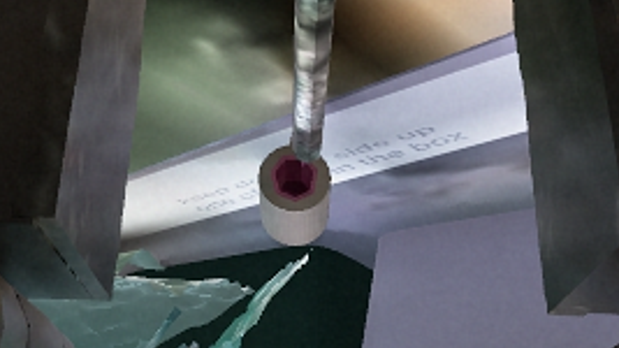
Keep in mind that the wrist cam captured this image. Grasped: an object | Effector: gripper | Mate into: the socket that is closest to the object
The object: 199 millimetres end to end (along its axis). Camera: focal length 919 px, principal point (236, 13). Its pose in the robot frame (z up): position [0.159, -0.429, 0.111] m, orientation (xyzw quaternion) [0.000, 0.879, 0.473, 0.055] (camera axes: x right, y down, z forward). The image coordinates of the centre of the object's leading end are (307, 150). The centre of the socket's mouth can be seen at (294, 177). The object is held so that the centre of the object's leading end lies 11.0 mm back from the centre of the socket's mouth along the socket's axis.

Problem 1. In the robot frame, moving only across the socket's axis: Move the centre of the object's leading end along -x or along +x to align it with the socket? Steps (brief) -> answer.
Move right ≈ -2.7 mm, along [-1.00, 0.00, -0.04]
Move to the far side ≈ -1.6 mm, along [0.04, 0.00, -1.00]
x: -2.7 × -1.0 + -1.6 × 0.04 = 2.6 mm
Answer: +x

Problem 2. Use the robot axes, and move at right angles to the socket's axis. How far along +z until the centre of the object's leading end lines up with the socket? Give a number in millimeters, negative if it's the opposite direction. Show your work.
Move right ≈ -2.7 mm, along [-1.00, 0.00, -0.04]
Move to the far side ≈ -1.6 mm, along [0.04, 0.00, -1.00]
z: -2.7 × -0.04 + -1.6 × -1.0 = 1.7 mm
Answer: 1.7

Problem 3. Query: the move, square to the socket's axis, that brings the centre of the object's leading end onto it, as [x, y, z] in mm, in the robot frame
[2.6, 0.0, 1.8]

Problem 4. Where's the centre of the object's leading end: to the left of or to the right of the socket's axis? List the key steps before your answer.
Leading end at (307, 150), socket at (294, 177)
Gap along the axis ≈ 11.0 mm
Pushed straight in, it lands at (306, 170)
Its miss has a component of 11.9 px right
Scale that way ≈ 4.42 px/mm
Offset = 11.9 / 4.42 = 2.7 mm
Answer: right

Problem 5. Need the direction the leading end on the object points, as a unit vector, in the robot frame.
[0.01, 1.00, 0.01]

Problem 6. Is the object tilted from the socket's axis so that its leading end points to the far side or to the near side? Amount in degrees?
near side, 1°

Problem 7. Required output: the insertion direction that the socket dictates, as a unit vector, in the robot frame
[0.00, 1.00, 0.00]

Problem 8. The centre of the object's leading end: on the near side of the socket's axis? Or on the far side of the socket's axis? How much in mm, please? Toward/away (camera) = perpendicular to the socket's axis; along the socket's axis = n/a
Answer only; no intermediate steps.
far side, 1.6 mm

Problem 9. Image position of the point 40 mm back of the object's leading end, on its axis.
(312, 52)

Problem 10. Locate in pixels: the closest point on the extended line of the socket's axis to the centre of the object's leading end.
(294, 156)

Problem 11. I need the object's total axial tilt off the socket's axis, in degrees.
1°
